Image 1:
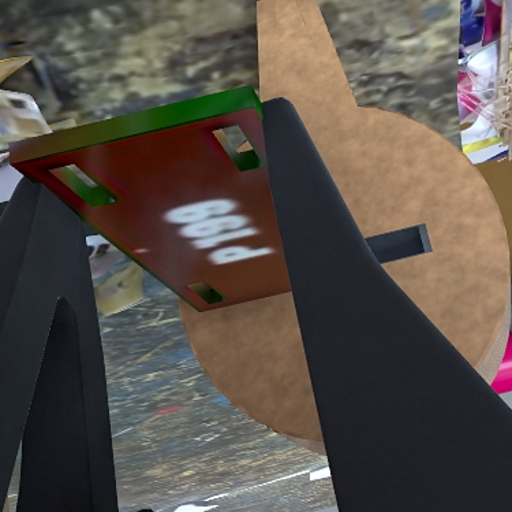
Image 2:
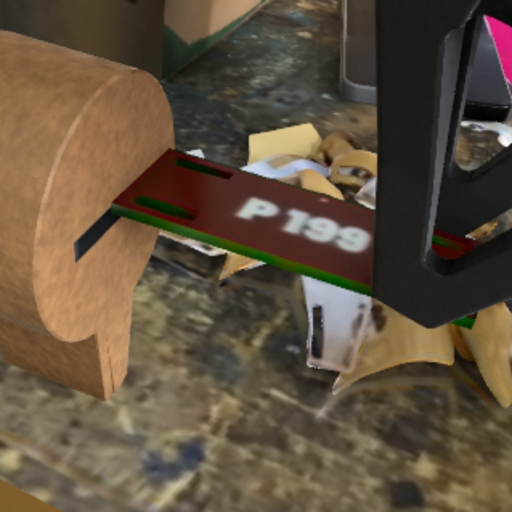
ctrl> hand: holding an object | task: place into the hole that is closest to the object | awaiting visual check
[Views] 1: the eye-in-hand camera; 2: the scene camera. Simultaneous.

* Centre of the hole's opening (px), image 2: (115,213)
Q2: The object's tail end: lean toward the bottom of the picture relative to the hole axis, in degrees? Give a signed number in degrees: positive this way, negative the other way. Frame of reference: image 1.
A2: 1
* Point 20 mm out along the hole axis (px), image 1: (320,227)
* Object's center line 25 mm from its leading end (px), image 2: (241,209)
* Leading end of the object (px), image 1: (274,287)
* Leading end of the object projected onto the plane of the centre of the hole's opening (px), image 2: (141,178)
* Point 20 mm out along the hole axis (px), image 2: (197,240)
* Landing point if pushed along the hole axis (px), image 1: (275,288)
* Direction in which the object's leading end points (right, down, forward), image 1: [0.17, 0.47, 0.86]
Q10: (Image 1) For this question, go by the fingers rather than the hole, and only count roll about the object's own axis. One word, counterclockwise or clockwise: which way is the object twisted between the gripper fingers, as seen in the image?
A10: clockwise
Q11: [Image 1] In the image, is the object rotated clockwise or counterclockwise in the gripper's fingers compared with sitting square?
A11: clockwise
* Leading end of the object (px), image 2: (141,178)
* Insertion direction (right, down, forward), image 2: [-0.92, -0.33, 0.19]
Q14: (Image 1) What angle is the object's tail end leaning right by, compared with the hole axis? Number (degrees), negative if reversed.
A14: 0
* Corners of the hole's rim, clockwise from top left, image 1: (254,266), (418,226), (424,252), (258,293)
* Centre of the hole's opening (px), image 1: (338,259)
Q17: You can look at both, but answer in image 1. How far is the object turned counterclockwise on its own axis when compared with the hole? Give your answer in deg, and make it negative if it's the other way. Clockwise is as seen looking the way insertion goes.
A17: -1
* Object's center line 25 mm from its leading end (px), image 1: (242,251)
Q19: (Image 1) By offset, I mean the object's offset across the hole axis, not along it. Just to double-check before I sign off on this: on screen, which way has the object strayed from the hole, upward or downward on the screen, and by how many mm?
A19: Downward, 4.6 mm
